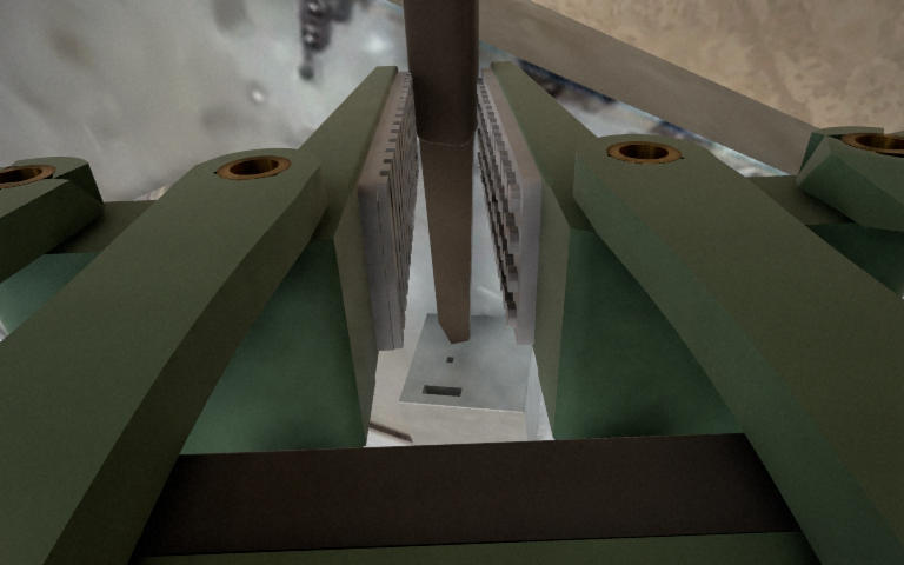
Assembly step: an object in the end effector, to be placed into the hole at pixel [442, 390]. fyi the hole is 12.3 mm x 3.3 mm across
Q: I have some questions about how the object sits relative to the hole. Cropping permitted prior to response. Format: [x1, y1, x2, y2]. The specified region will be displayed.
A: [330, 210, 520, 400]
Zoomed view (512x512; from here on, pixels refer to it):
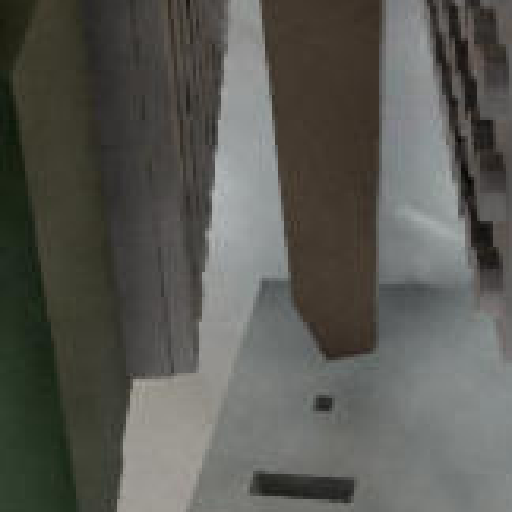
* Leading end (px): (335, 358)
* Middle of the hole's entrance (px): (301, 486)
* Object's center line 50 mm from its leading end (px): (322, 44)
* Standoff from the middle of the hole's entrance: 2.7 mm
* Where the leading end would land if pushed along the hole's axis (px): (338, 372)
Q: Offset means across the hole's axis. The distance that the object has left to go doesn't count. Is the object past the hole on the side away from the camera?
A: Yes
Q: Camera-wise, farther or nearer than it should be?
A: Farther
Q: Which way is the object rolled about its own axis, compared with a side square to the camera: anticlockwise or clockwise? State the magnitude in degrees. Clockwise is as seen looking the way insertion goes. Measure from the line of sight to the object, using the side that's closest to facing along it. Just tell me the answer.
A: Clockwise, 19°
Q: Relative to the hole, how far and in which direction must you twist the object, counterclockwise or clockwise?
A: Twist it 6° counterclockwise.
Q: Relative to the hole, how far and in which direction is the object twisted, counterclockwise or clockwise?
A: It's twisted 6° clockwise.
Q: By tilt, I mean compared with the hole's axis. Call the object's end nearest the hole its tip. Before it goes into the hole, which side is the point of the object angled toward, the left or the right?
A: It's angled toward the left.
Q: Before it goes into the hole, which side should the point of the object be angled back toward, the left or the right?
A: It should be angled back toward the right.
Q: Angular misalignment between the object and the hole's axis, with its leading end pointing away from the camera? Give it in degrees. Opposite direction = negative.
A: 6
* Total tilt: 8°
